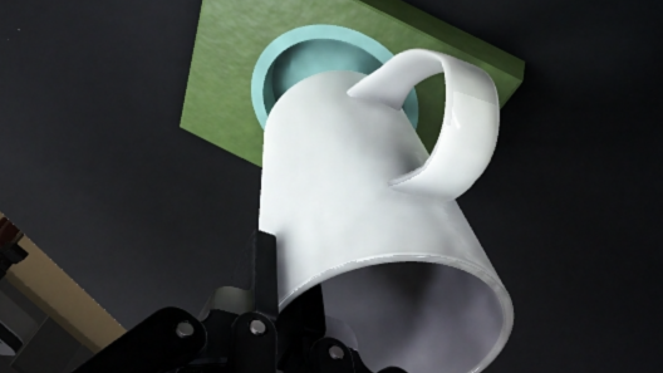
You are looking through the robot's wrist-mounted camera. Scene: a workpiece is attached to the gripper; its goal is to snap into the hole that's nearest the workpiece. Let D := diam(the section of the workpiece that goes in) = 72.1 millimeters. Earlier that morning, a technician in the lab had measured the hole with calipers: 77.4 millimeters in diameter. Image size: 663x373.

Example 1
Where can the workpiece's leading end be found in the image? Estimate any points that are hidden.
(333, 133)
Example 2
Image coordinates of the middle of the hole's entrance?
(331, 108)
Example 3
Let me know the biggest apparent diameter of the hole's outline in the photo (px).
147
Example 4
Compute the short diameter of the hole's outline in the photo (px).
121
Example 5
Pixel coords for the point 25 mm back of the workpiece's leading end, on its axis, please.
(339, 162)
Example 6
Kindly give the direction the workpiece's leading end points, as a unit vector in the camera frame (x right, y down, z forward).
[-0.07, -0.65, 0.76]
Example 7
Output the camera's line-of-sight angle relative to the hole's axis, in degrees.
37.8
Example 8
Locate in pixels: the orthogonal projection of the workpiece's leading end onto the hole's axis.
(322, 125)
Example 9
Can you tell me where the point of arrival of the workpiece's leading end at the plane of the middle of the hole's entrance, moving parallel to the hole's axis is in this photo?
(341, 116)
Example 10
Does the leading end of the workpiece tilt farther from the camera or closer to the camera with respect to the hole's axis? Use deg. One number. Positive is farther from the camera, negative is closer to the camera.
13.7
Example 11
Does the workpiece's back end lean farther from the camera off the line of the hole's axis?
no
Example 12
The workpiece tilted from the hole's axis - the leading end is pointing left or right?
left
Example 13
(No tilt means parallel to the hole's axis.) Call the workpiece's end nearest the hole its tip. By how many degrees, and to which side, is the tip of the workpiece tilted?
20.3° to the left
